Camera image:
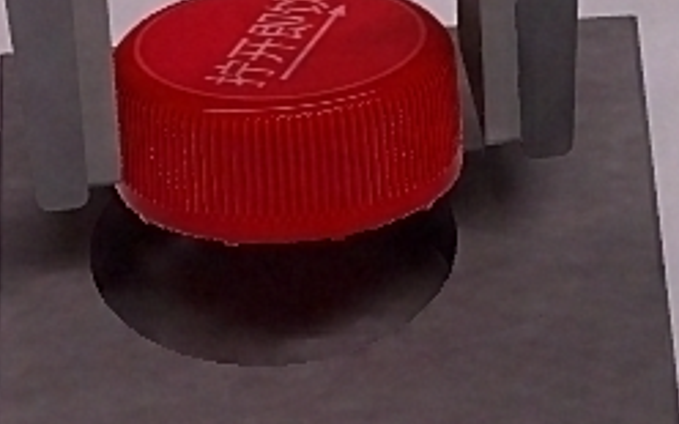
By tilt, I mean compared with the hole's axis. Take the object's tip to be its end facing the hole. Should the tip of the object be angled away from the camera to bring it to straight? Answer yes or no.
yes
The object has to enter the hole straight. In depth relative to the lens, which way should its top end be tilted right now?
Toward the lens
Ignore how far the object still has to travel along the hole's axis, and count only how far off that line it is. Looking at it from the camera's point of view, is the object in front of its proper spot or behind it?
behind
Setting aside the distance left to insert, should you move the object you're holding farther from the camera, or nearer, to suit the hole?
Nearer
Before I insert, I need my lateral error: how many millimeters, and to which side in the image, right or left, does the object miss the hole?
1.7 mm, right
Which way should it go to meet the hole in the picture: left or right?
Left
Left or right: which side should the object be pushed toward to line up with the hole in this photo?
left
